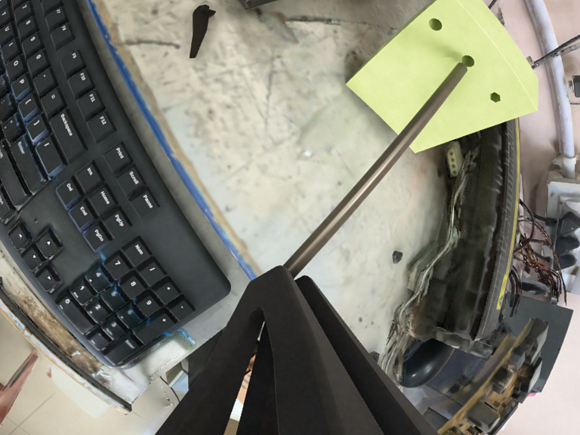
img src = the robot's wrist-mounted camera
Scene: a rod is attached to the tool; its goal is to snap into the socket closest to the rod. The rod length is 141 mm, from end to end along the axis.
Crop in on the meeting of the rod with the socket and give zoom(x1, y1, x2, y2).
zoom(400, 30, 500, 130)
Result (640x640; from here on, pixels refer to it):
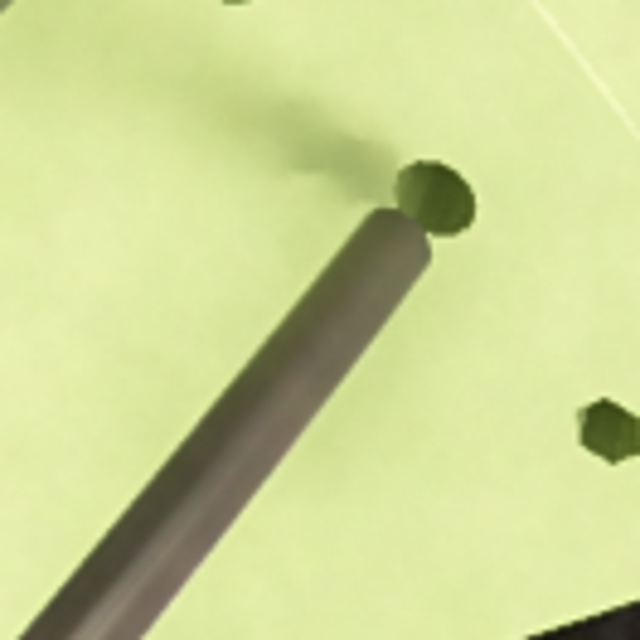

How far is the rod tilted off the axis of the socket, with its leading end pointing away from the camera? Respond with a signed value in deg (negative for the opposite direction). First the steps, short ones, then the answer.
Leading end at (396, 241)
30 mm back along its center line: (205, 485)
If it were straight, that would be at (293, 481)
The difference has a component of 50.8 px farther from the camera
At about 12.19 px/mm, that's 50.8 / 12.19 = 4.2 mm
Its tail end leans asin(4.2 / 30) = 8° that way, so its leading end points closer to the camera
Answer: -8

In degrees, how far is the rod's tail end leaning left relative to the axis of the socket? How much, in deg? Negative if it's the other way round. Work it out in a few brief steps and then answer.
Leading end at (396, 241)
30 mm back along its center line: (205, 485)
If it were straight, that would be at (293, 481)
The difference has a component of 80.7 px left
At about 16.88 px/mm, that's 80.7 / 16.88 = 4.8 mm
Its tail end leans asin(4.8 / 30) = 9° that way, so its leading end points right
Answer: 9

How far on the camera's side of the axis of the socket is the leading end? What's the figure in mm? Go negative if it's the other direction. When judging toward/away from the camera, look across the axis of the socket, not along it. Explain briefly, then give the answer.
Leading end at (396, 241), socket at (435, 198)
Gap along the axis ≈ 5.4 mm
Pushed straight in, it lands at (410, 206)
Its miss has a component of 18.1 px farther from the camera
Scale that way ≈ 11.26 px/mm
Offset = 18.1 / 11.26 = 1.6 mm
Answer: -1.6
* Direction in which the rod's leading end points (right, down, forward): [0.67, -0.74, 0.03]
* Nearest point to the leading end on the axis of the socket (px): (421, 233)
